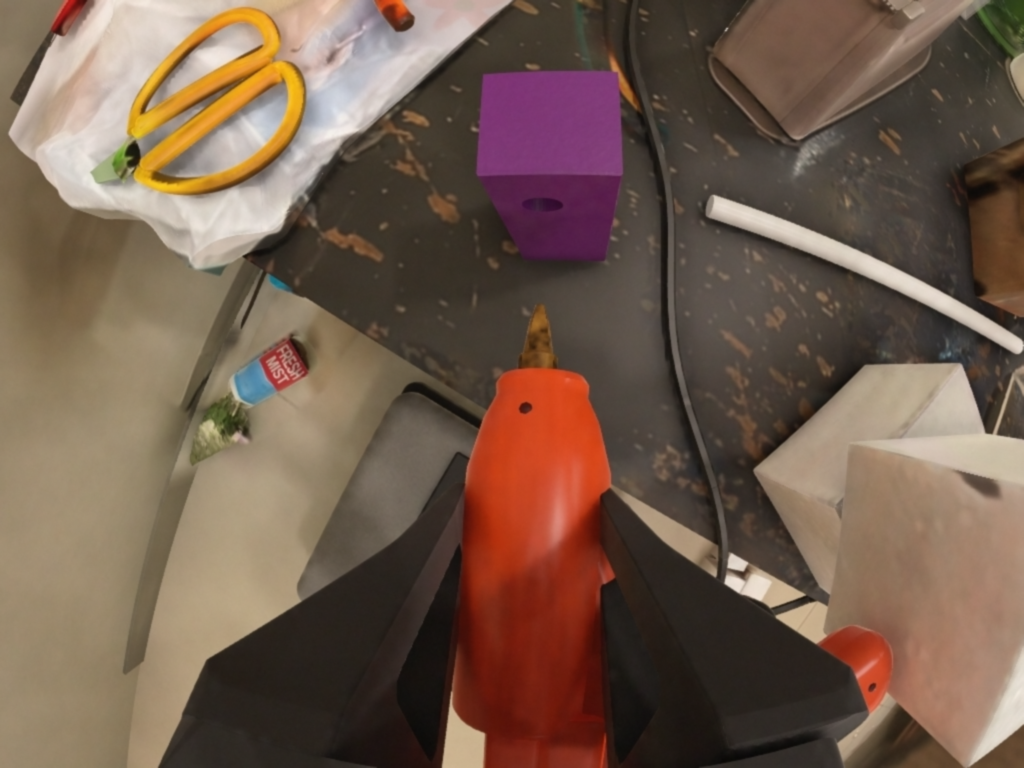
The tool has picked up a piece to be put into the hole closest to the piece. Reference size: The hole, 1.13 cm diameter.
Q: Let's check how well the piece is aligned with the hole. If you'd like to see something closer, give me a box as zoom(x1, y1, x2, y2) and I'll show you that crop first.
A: zoom(350, 170, 680, 500)
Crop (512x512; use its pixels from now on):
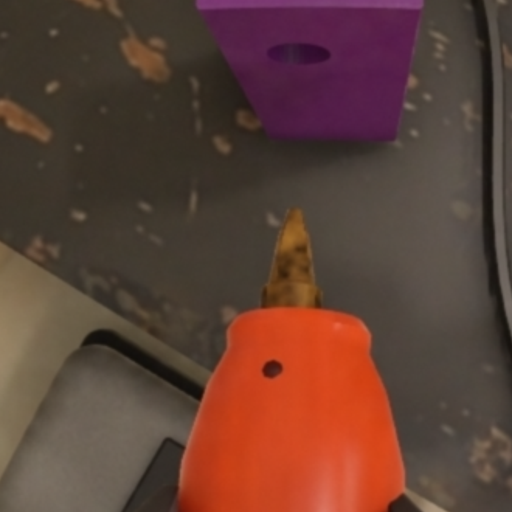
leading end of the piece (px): [294, 210]
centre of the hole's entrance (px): [298, 54]
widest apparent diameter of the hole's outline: 65 px
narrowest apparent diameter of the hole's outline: 21 px
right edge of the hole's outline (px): [331, 55]
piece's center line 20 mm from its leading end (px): [289, 328]
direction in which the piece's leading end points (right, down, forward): [0.06, -0.97, 0.22]
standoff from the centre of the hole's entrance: 28 mm
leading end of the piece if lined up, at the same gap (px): [294, 212]
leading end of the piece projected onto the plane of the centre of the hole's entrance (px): [299, 49]

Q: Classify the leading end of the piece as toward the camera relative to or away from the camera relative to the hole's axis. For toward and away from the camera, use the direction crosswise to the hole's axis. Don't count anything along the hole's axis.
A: toward

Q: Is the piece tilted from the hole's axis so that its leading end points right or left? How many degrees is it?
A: 0°

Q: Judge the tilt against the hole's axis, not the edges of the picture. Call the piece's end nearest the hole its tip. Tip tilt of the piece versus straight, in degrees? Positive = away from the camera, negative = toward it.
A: +15°
